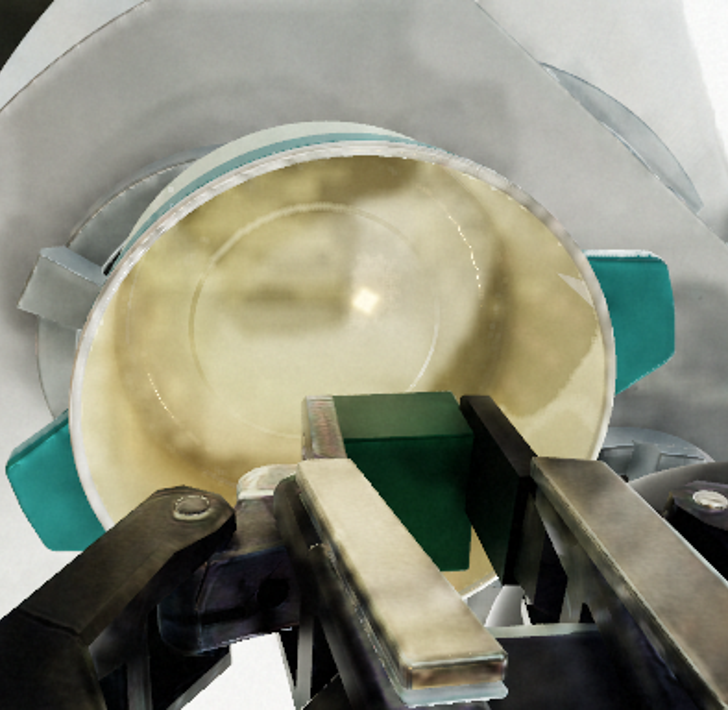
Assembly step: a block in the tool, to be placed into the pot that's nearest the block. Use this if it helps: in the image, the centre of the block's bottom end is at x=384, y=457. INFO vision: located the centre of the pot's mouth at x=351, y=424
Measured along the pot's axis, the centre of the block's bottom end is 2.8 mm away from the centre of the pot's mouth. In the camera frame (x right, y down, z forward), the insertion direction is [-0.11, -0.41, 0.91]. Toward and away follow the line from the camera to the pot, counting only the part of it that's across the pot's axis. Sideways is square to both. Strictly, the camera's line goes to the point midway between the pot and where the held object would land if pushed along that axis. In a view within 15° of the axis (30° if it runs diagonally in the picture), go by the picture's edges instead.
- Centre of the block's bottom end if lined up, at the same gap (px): x=353, y=430

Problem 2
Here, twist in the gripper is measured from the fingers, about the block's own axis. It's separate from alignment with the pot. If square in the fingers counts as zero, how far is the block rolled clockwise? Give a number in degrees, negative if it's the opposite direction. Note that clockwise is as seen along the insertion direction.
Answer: -3

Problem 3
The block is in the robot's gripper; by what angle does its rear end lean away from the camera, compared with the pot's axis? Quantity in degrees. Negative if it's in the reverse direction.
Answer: -4

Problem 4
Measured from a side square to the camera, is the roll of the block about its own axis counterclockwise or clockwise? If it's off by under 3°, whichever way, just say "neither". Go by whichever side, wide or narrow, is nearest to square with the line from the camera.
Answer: Clockwise
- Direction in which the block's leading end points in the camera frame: [-0.05, -0.36, 0.93]

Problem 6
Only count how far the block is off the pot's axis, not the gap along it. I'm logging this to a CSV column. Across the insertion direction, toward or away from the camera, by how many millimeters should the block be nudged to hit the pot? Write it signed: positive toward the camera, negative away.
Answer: 9.7

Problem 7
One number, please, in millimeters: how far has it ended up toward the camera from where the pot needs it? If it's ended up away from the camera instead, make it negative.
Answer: -9.7 mm
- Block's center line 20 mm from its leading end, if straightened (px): x=405, y=507
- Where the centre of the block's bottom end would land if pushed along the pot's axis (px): x=382, y=450
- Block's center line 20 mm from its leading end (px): x=400, y=503
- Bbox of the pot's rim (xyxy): [81, 155, 606, 628]
